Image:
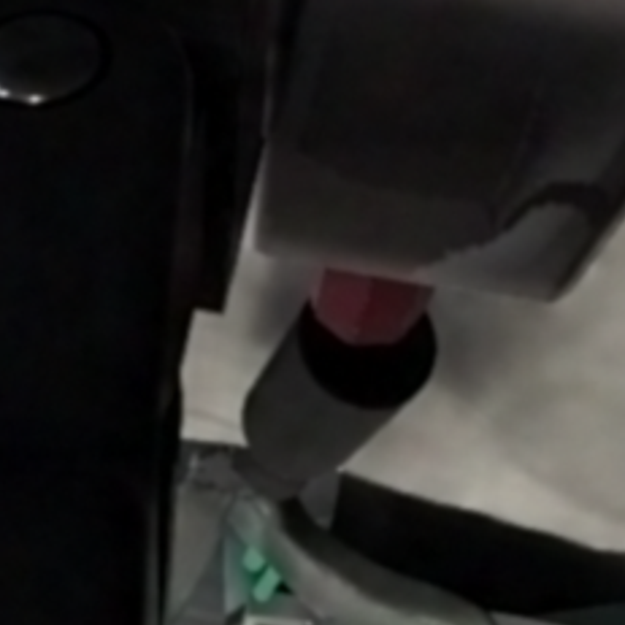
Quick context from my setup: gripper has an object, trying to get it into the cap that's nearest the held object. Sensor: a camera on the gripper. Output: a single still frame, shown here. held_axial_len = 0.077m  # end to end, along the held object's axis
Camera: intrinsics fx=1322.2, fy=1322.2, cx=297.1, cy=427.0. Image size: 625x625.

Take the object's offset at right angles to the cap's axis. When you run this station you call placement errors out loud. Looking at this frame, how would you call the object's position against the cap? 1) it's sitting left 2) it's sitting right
1
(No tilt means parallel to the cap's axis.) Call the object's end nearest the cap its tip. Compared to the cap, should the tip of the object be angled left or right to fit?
Left.
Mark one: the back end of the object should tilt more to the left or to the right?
right
